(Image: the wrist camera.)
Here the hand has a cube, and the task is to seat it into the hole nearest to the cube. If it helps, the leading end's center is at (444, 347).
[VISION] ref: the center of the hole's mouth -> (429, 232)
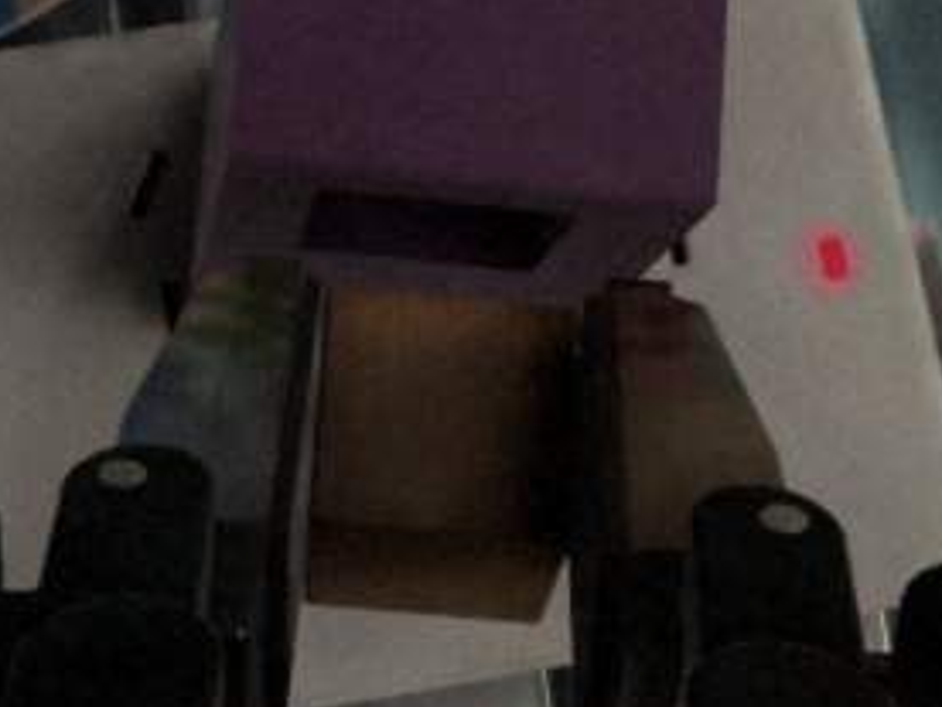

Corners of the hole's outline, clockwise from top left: (317, 187), (579, 215), (530, 272), (293, 247)
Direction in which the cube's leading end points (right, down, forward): [0.09, -0.90, 0.43]
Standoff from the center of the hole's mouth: 10.4 mm
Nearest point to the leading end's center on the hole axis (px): (420, 354)
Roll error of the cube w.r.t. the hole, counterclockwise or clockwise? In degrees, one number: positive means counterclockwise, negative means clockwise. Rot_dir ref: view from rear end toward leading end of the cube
5
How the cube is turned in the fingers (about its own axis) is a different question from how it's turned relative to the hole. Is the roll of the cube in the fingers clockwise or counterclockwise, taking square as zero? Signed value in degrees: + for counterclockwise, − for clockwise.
-2
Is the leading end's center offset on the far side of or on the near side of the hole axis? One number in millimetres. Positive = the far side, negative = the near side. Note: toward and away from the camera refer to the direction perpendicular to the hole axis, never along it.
-3.6
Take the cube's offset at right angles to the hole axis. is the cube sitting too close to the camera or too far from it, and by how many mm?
too close to the camera, 3.6 mm
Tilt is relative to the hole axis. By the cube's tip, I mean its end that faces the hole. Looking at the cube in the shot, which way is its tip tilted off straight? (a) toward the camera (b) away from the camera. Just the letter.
b
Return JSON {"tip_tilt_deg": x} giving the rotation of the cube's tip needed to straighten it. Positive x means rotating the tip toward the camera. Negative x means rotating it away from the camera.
{"tip_tilt_deg": 13}
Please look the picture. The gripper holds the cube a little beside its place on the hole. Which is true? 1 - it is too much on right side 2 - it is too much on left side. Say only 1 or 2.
1
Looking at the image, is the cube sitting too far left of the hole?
No
